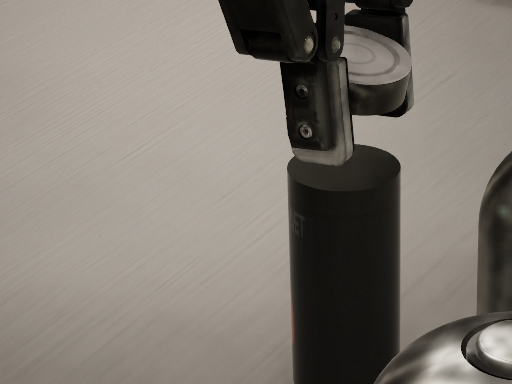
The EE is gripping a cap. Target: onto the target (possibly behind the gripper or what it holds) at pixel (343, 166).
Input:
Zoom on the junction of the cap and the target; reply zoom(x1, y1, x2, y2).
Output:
zoom(220, 20, 430, 230)
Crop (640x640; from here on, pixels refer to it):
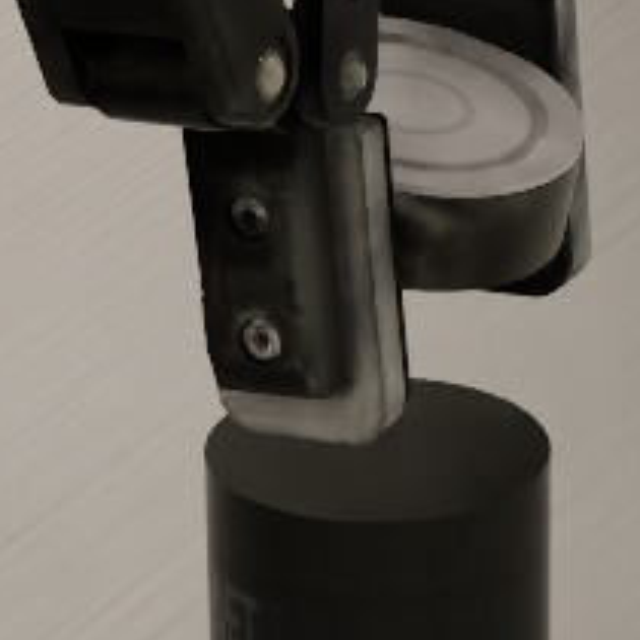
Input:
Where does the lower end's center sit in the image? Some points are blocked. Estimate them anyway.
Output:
(388, 200)
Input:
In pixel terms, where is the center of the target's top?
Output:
(377, 447)
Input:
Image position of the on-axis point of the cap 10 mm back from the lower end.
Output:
(404, 123)
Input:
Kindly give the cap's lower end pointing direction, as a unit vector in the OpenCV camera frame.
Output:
[-0.15, 0.84, 0.53]
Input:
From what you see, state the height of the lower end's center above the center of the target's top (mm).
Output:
31
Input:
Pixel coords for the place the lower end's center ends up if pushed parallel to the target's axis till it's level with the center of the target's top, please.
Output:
(391, 449)
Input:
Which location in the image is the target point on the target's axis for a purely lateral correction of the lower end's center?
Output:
(374, 198)
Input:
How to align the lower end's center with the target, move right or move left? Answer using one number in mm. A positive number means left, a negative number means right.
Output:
2
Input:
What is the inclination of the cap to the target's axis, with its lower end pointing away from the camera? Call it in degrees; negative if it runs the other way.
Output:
6
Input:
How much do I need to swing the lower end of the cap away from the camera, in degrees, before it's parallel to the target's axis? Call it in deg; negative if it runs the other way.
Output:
-6
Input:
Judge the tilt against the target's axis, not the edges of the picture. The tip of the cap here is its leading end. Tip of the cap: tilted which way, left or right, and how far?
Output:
11° to the left
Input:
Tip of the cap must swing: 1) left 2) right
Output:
2
